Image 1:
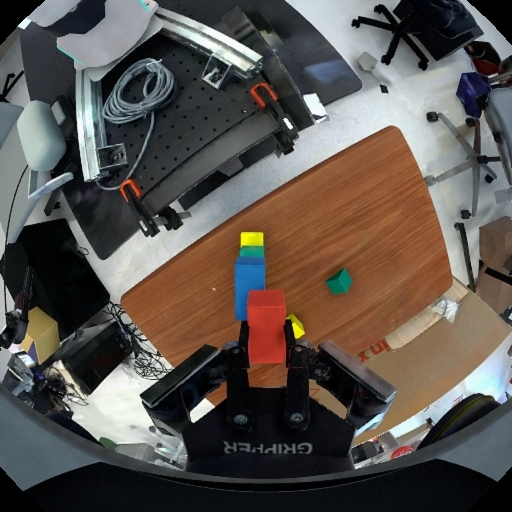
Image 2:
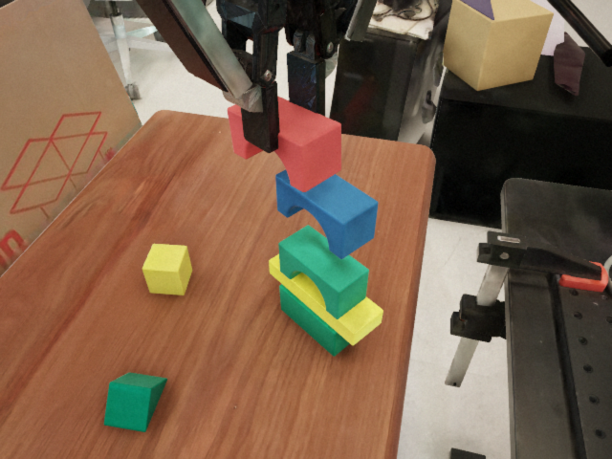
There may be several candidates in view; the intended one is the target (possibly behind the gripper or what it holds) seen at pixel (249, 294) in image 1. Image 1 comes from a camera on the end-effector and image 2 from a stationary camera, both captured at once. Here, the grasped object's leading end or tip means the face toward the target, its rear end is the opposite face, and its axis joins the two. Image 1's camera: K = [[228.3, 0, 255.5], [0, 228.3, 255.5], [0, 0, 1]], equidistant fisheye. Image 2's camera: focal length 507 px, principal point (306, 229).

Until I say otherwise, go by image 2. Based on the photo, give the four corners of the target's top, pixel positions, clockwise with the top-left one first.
(274, 174), (309, 156), (379, 201), (343, 223)
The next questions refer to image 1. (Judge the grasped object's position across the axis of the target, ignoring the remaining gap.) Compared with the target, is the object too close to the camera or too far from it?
Too far
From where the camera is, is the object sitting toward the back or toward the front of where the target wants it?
back
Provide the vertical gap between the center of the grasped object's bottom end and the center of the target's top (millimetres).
17.7
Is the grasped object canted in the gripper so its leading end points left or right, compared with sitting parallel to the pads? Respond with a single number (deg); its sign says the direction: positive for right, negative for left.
0
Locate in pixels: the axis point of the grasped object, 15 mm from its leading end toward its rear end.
(266, 327)
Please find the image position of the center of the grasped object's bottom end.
(266, 318)
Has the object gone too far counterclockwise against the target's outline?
Yes
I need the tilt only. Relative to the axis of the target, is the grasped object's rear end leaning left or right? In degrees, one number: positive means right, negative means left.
0
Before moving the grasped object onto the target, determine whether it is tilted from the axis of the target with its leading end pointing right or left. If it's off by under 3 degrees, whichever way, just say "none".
none
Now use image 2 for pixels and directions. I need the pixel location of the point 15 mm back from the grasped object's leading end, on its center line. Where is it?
(284, 138)
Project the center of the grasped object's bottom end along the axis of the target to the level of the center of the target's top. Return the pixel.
(286, 186)
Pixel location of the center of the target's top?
(325, 187)
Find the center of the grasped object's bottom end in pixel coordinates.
(286, 161)
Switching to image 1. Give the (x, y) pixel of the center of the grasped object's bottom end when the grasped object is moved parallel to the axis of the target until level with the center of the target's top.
(265, 309)
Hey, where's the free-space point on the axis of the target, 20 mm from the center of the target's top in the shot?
(248, 303)
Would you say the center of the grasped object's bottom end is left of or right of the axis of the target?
right
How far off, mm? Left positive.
-16.6 mm
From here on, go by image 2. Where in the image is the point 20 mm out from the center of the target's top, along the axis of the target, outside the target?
(326, 159)
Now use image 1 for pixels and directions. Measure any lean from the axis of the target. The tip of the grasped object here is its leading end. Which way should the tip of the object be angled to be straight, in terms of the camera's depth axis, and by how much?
Away from the camera, 3°
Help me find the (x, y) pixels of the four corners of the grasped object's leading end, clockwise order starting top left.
(248, 289), (282, 288), (281, 342), (251, 343)
